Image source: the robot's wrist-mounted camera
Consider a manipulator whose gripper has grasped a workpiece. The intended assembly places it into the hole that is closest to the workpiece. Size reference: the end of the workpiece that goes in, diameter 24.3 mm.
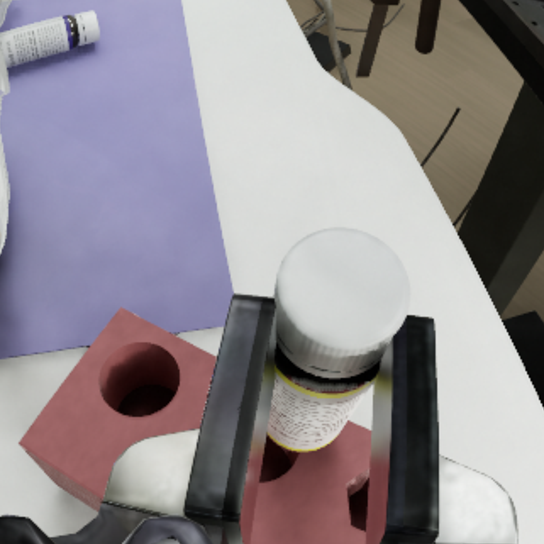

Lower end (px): [301, 411]
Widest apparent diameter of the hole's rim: 87 px
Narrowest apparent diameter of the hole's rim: 81 px
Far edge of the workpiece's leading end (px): [308, 371]
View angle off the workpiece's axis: 14.5 degrees
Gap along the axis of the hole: 12.6 mm
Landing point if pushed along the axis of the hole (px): [297, 428]
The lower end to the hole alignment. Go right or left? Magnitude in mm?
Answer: Left, 10.9 mm
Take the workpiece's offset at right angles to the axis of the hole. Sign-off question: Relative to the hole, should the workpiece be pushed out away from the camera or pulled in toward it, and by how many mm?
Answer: In toward the camera, 6.1 mm
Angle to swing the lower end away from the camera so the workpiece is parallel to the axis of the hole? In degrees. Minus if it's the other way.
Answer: -10.1
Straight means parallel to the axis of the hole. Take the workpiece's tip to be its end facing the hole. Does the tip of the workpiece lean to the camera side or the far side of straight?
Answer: It leans to the far side, by 10.1°.
